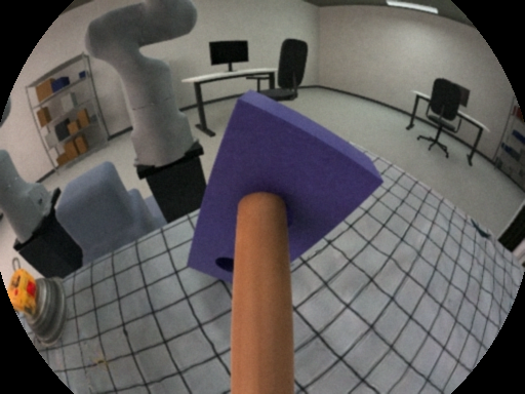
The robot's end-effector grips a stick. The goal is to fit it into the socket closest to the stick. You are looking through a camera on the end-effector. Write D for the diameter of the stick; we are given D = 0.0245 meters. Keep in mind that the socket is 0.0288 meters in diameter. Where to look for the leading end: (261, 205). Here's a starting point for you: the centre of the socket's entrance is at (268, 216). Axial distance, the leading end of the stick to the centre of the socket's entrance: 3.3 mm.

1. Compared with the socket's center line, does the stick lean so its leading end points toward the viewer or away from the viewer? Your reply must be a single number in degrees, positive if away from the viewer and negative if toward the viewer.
-11

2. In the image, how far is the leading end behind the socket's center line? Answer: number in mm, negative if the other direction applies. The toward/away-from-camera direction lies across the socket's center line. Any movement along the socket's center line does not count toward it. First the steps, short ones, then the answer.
Leading end at (261, 205), socket at (268, 216)
Gap along the axis ≈ 3.3 mm
Pushed straight in, it lands at (262, 201)
Its miss has a component of 13.6 px toward the viewer
Scale that way ≈ 1.27 px/mm
Offset = 13.6 / 1.27 = 10.7 mm
Answer: -10.7

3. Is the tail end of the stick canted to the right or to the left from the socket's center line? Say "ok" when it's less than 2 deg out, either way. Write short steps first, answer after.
Leading end at (261, 205)
50 mm back along its center line: (262, 307)
If it were straight, that would be at (240, 300)
The difference has a component of 23.3 px to the right
At about 2.62 px/mm, that's 23.3 / 2.62 = 8.9 mm
Its tail end leans asin(8.9 / 50) = 10° that way, so its leading end points to the left
Answer: right

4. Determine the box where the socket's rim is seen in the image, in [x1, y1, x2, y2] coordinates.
[244, 197, 294, 232]

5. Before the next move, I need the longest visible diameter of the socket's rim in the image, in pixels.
50 px

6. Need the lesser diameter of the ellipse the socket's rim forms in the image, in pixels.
34 px

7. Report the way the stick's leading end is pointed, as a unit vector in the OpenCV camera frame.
[0.00, -0.80, 0.60]

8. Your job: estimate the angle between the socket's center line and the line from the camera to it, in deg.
48 deg
